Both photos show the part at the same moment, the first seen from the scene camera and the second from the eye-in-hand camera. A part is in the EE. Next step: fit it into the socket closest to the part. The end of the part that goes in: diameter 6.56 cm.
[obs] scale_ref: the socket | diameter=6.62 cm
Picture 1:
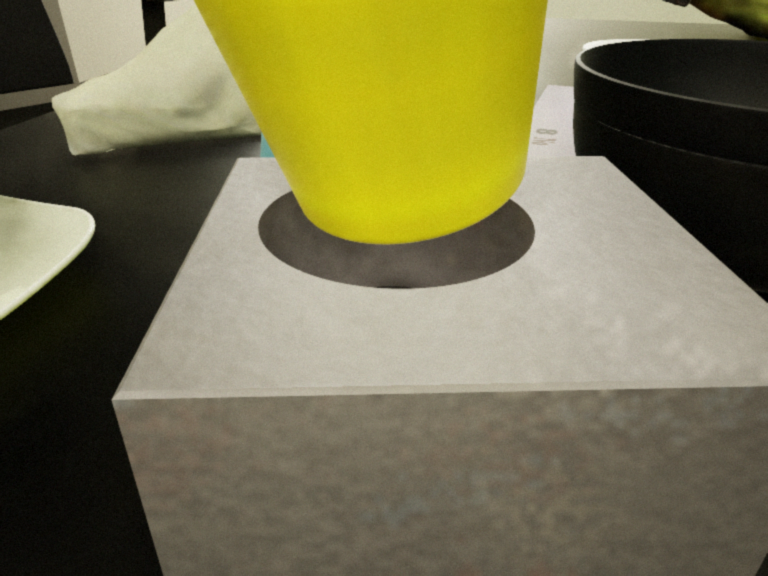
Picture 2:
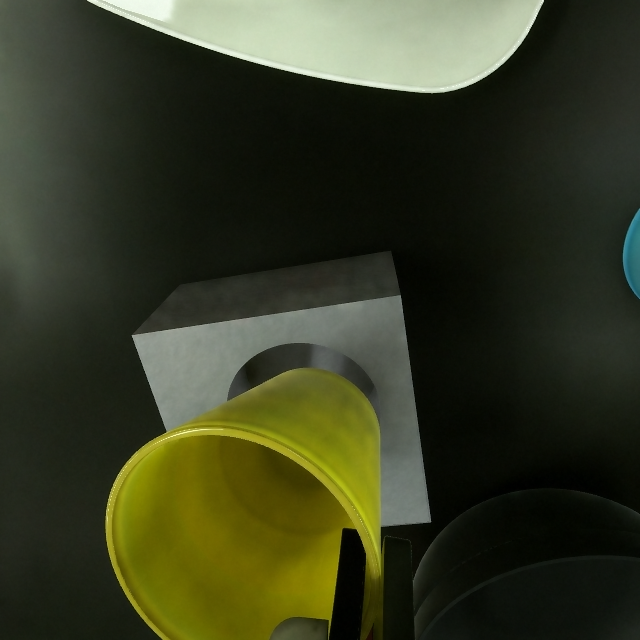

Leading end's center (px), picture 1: (410, 179)
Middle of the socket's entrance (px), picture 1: (396, 218)
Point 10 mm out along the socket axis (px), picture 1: (397, 179)
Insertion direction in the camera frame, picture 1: [-0.01, 0.86, 0.51]
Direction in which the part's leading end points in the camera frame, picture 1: [0.18, 0.75, 0.64]
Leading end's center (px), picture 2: (315, 429)
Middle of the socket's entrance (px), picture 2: (303, 412)
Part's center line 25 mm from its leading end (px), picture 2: (297, 458)
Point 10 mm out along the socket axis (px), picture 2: (300, 425)
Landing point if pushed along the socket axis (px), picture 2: (316, 417)
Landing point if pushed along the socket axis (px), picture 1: (409, 210)

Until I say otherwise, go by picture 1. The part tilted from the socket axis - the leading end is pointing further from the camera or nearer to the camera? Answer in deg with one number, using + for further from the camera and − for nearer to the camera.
+10.1

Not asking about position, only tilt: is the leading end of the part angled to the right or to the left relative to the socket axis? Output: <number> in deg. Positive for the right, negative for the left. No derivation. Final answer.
+10.5

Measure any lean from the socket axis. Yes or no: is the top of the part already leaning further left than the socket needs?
yes

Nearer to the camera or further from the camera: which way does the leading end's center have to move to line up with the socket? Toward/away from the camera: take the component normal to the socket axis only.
Nearer

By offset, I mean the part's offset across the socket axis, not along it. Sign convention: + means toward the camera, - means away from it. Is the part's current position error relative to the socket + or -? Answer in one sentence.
The error is -.

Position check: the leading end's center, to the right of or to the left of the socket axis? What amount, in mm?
Right, 3.3 mm

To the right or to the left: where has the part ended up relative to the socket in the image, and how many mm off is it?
To the right, 3.3 mm

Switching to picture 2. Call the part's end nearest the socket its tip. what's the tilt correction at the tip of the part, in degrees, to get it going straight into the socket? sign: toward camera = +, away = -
+8.0°

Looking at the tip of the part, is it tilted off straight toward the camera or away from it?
Away
